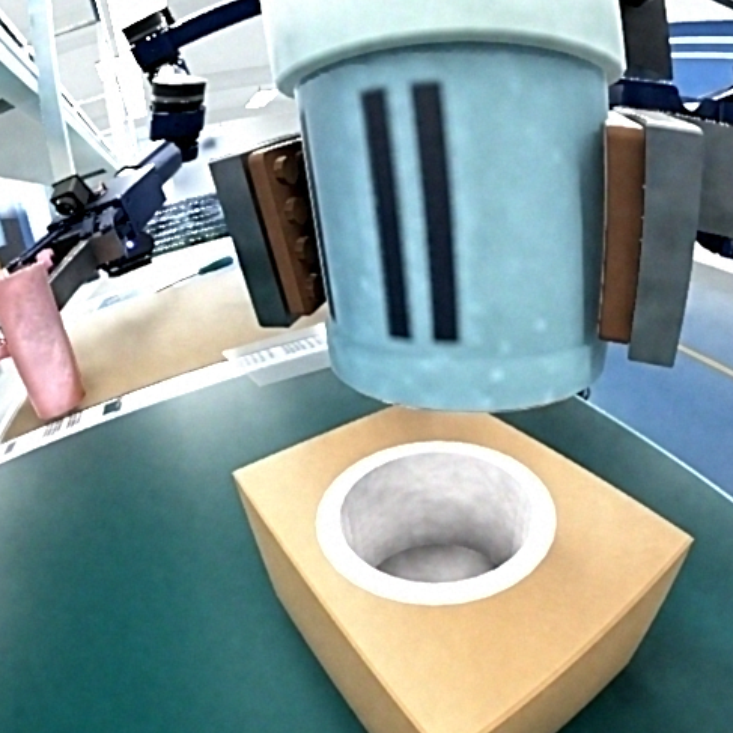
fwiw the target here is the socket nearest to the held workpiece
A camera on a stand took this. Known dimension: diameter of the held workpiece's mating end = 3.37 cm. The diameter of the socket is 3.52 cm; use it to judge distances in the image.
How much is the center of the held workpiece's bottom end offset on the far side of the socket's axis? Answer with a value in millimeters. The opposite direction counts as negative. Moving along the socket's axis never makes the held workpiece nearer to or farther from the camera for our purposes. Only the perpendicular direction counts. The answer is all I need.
-8.9

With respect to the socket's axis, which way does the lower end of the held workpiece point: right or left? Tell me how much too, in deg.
0°

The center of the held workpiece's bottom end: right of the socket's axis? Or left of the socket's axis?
right
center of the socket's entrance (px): (435, 507)
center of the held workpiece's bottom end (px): (467, 347)
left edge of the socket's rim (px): (339, 506)
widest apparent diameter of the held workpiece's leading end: 275 px
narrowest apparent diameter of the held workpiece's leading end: 109 px
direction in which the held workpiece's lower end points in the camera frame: [0.12, 0.79, 0.60]
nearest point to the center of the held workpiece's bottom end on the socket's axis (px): (429, 324)
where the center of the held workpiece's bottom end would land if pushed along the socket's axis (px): (464, 543)
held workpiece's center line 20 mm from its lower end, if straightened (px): (461, 183)
